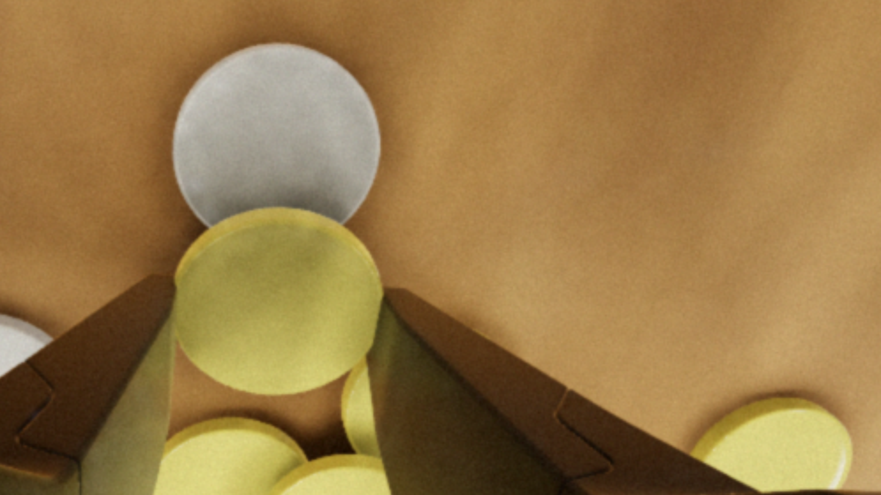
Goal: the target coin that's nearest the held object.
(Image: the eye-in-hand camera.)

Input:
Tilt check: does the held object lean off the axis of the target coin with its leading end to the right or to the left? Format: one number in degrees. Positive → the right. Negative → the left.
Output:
+6
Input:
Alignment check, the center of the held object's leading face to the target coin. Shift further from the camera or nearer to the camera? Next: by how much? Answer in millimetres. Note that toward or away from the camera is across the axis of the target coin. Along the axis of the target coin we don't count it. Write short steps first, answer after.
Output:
Leading end at (276, 298), target coin at (277, 154)
Gap along the axis ≈ 7.4 mm
Pushed straight on, it lands at (270, 276)
Its miss has a component of 114.3 px further from the camera
Scale that way ≈ 6.69 px/mm
Offset = 114.3 / 6.69 = 17.1 mm
Answer: Nearer, 17.1 mm
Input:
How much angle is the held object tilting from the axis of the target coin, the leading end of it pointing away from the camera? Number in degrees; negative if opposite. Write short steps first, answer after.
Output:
Leading end at (276, 298)
10 mm back along its center line: (278, 343)
If it were straight, that would be at (284, 333)
The difference has a component of 8.4 px further from the camera
At about 7.01 px/mm, that's 8.4 / 7.01 = 1.2 mm
Its rear end leans asin(1.2 / 10) = 7° that way, so its leading end points nearer to the camera
Answer: -7
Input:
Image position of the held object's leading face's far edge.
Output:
(303, 376)
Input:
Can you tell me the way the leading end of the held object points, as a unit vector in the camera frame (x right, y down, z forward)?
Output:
[-0.01, -0.53, 0.85]
